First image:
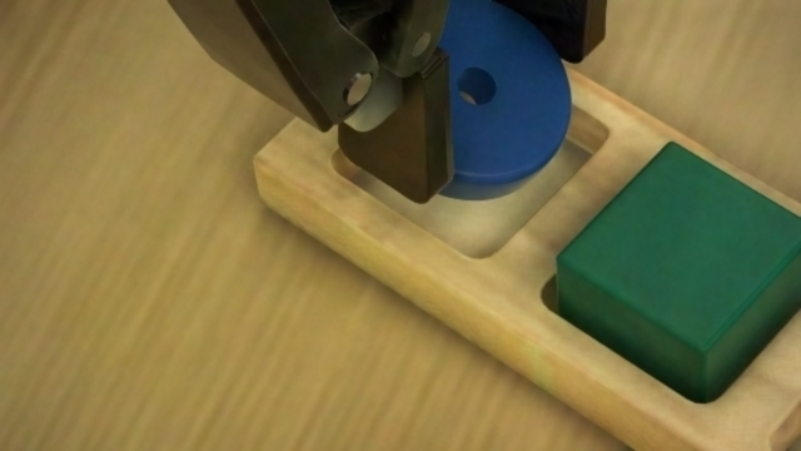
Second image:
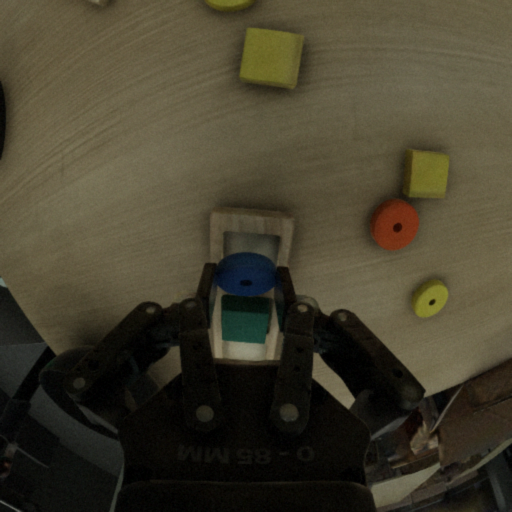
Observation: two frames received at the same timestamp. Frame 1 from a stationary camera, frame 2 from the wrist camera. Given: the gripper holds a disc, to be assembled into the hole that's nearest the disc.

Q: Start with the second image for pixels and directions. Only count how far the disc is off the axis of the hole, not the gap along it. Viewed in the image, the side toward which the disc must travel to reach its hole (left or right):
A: Right
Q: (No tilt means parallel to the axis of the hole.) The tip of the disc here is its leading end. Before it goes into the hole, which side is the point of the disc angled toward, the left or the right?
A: It's angled toward the left.
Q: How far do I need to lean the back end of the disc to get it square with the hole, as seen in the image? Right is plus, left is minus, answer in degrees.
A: -5°
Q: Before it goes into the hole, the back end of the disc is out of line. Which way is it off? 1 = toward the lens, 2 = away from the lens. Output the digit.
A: 2
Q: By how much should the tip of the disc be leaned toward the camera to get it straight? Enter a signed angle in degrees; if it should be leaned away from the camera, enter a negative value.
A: -25°
